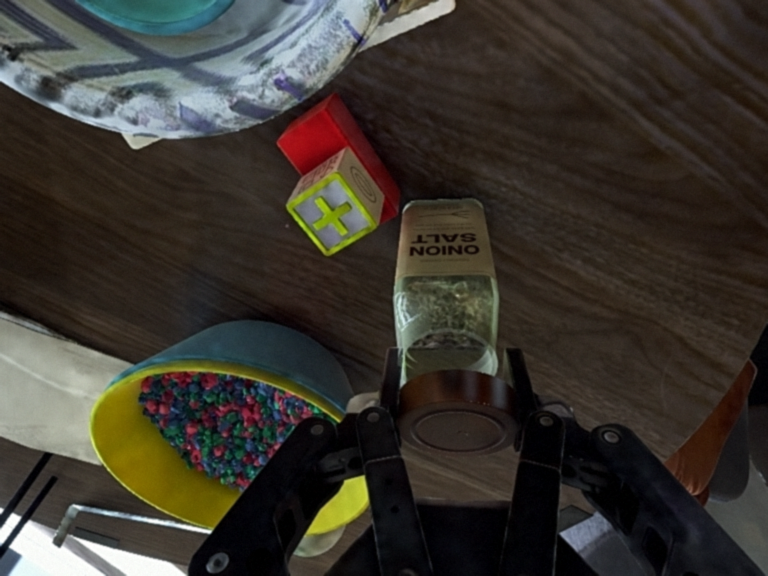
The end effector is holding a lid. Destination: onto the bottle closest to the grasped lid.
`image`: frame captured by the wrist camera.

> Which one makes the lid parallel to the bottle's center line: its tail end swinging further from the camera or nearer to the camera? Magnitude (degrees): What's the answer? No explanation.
Nearer, 10°

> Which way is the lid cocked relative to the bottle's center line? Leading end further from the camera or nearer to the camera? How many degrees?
Nearer, 10°

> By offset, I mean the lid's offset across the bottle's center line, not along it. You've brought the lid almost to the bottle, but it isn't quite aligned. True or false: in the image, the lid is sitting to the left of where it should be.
False

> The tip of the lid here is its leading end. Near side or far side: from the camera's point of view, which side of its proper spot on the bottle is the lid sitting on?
Far side

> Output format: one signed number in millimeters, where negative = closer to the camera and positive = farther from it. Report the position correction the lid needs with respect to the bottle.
-7.8

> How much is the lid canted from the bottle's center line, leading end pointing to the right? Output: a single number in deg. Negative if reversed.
1
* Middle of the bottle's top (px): [447, 365]
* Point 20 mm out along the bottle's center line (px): [448, 406]
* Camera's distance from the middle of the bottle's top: 18.6 cm
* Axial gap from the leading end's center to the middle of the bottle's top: 11.3 mm
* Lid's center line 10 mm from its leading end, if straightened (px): [457, 423]
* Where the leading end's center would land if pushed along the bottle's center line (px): [455, 379]
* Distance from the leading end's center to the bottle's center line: 8.4 mm
